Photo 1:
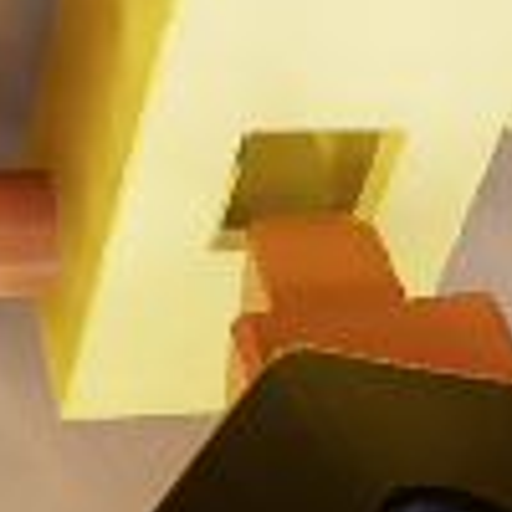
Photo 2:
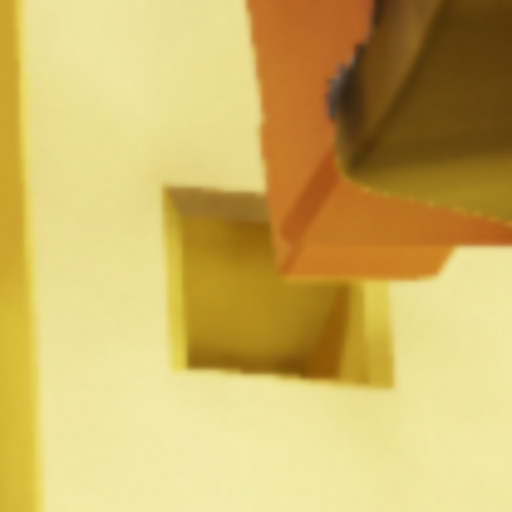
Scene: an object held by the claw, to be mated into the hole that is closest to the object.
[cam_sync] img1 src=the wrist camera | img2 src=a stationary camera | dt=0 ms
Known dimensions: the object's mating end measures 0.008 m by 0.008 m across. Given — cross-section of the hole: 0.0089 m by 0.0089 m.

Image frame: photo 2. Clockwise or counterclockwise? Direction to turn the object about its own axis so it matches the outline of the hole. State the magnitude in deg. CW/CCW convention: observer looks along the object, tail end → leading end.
Clockwise, 7°
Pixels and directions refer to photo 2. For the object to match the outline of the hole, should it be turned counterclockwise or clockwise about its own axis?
Clockwise
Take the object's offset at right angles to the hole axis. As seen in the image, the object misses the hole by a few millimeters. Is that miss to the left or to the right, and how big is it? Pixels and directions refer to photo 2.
To the right, 1 mm
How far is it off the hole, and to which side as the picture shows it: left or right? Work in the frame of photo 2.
1 mm to the right
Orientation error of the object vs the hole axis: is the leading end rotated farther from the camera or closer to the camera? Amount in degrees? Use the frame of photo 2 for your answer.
Farther, 7°
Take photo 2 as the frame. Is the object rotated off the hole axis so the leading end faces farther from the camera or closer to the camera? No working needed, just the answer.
Farther
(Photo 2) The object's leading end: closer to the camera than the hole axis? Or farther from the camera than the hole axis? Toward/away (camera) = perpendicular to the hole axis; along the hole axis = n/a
Farther
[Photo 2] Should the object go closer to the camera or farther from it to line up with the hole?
Closer
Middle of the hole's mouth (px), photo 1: (305, 191)
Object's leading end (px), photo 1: (294, 248)
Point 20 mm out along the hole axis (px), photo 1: (399, 448)
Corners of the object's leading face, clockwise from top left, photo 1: (244, 209), (353, 200), (343, 286), (236, 296)
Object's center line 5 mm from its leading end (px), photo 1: (314, 302)
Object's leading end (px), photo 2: (331, 228)
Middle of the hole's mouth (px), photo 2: (278, 287)
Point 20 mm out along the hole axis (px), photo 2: (370, 43)
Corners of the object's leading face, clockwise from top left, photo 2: (253, 162), (390, 163), (409, 294), (271, 293)
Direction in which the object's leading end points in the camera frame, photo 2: [-0.31, 0.43, 0.85]
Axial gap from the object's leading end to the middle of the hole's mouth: 4 mm
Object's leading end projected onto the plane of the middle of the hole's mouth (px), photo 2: (312, 277)
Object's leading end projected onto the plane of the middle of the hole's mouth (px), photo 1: (277, 200)
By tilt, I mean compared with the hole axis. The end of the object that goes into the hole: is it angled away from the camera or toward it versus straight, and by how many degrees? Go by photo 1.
Away from the camera, 9°
